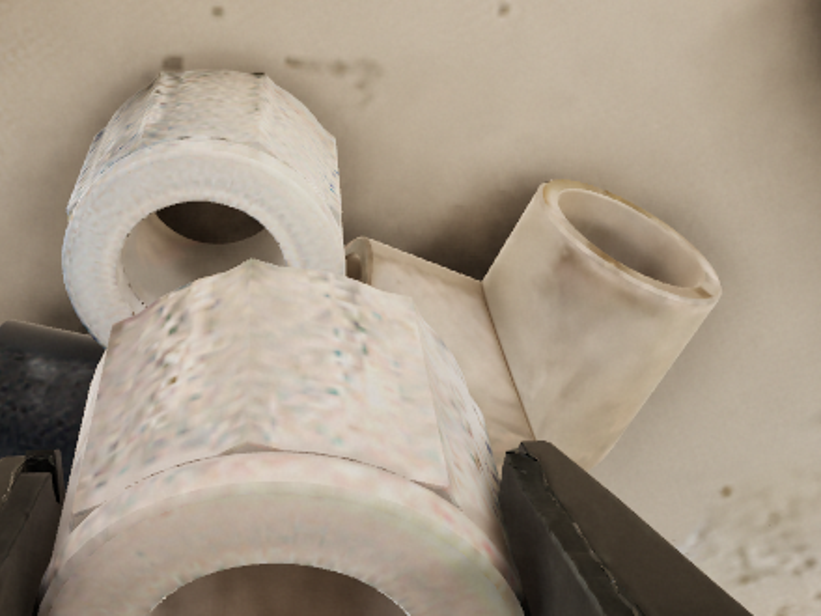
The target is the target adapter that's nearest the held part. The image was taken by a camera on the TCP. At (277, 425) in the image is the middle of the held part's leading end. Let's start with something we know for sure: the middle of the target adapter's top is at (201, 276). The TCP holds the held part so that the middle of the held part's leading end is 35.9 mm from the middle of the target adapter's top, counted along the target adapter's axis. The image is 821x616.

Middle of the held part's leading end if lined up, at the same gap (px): (174, 473)
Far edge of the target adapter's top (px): (194, 391)
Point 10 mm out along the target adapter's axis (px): (195, 321)
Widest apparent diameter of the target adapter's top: 286 px
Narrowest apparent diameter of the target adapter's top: 241 px

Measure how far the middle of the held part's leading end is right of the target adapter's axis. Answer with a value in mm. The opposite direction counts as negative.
10

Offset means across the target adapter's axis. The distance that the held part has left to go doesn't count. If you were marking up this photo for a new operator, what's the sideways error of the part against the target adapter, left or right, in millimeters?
Right, 10 mm
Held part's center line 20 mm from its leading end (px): (279, 597)

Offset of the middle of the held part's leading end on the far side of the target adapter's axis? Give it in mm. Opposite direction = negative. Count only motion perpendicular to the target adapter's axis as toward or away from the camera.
-7

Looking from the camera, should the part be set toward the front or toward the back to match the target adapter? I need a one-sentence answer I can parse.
It should be set toward the back.
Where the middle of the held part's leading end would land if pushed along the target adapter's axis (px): (280, 235)
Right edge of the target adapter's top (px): (345, 288)
